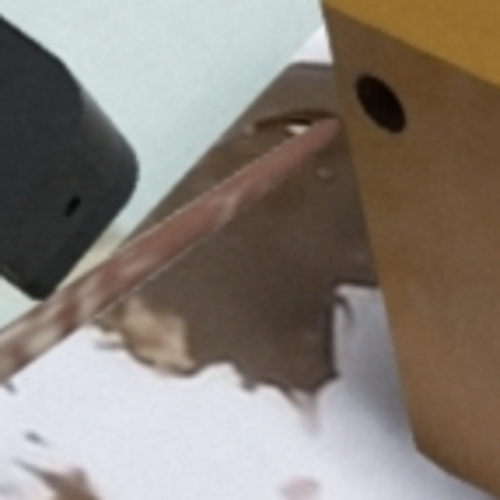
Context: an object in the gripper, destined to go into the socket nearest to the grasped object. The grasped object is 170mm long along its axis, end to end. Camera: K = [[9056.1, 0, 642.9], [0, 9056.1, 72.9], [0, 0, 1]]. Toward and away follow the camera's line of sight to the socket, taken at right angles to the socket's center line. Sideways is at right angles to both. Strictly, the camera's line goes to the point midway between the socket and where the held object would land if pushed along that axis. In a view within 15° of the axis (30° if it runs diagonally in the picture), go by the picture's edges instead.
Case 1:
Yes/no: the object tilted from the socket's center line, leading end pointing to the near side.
no
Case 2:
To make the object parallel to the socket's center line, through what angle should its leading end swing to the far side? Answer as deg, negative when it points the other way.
-3
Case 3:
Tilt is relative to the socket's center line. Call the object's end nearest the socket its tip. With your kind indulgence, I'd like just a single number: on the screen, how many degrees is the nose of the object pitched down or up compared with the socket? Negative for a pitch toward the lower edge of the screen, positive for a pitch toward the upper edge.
-2°
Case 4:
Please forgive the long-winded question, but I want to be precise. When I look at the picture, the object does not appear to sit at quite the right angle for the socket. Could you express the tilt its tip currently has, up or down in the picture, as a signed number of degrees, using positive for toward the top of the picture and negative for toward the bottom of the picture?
-2°
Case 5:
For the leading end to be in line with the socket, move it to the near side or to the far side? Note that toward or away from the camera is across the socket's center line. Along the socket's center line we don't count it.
near side
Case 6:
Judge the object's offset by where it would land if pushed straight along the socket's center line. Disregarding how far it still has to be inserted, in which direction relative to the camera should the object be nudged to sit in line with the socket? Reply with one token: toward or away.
toward
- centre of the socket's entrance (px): (380, 103)
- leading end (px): (336, 124)
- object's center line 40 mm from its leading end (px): (101, 287)
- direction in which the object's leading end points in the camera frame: [0.67, -0.48, 0.57]
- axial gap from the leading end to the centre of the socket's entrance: 3.7 mm
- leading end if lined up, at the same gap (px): (359, 120)
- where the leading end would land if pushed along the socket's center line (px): (358, 107)
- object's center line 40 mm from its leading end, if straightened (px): (101, 304)
